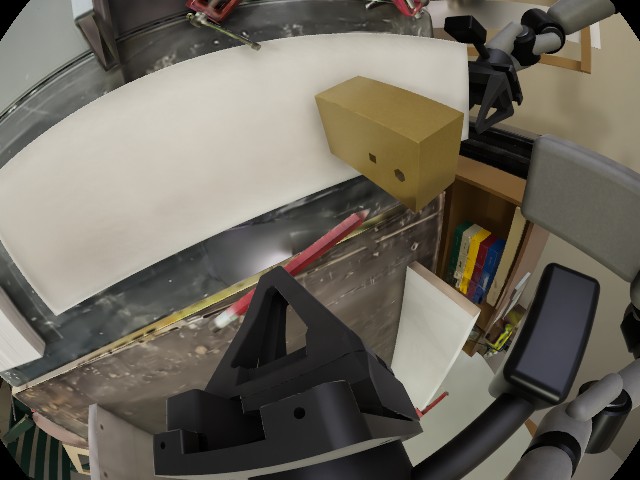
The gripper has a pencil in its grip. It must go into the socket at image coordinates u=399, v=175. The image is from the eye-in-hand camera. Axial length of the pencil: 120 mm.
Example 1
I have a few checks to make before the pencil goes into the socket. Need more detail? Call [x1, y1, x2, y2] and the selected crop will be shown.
[320, 140, 420, 240]
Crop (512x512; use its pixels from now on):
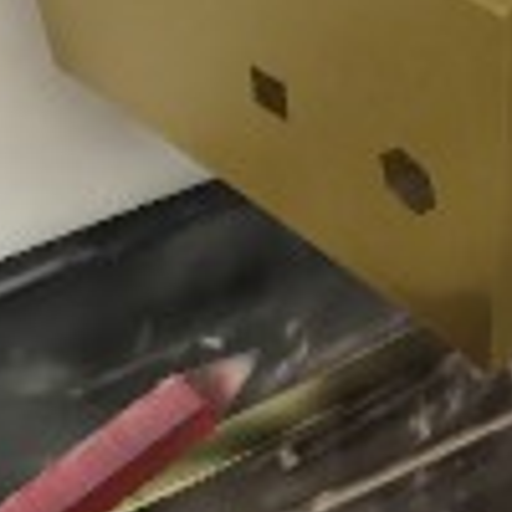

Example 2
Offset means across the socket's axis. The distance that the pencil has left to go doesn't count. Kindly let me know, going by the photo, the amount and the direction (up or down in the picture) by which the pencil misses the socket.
Down, 5.6 mm

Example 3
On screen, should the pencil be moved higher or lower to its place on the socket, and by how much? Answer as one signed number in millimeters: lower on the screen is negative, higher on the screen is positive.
+5.6 mm

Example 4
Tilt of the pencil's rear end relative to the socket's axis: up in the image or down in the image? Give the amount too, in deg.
down, 1 degree

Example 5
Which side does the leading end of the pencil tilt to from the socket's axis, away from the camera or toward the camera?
toward

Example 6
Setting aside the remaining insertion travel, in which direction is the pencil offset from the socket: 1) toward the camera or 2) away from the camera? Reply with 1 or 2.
2

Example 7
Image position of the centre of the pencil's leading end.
(262, 350)

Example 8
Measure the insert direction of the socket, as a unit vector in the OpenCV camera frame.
[0.80, -0.58, 0.16]

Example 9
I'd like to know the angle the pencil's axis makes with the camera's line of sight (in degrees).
75 degrees

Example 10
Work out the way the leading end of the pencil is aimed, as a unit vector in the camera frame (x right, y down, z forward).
[0.80, -0.60, 0.03]

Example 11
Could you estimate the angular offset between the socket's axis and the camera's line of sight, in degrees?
58 degrees

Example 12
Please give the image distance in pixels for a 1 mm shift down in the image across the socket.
9.0

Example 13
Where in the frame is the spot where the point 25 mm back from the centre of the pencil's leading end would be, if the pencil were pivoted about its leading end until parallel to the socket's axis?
(88, 478)

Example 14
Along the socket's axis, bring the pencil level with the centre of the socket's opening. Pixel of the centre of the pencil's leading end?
(403, 245)

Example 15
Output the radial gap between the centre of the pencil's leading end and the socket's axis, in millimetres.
11.1 mm

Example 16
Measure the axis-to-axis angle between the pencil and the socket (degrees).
7 degrees
